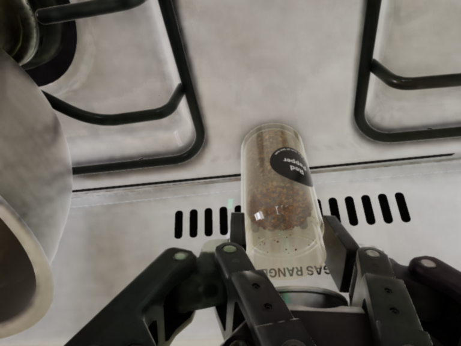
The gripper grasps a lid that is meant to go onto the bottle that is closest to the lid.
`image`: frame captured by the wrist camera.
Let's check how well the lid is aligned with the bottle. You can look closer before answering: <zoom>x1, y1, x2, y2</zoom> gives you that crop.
<zoom>200, 176, 370, 346</zoom>
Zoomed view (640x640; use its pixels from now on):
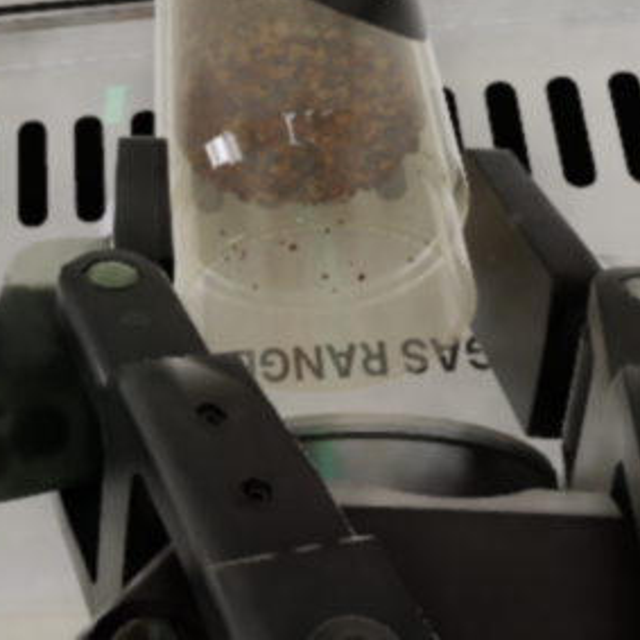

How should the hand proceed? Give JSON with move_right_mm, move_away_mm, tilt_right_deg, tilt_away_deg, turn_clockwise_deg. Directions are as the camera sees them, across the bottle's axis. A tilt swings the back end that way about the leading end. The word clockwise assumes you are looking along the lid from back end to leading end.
{"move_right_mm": -0.2, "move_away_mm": 0.0, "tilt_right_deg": 2, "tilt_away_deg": -9, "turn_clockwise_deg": 0}

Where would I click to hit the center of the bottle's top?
(322, 313)

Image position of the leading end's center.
(346, 485)

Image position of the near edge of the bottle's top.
(310, 219)

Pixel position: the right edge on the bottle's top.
(478, 300)

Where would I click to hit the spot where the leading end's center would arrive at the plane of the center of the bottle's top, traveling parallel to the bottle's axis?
(324, 313)
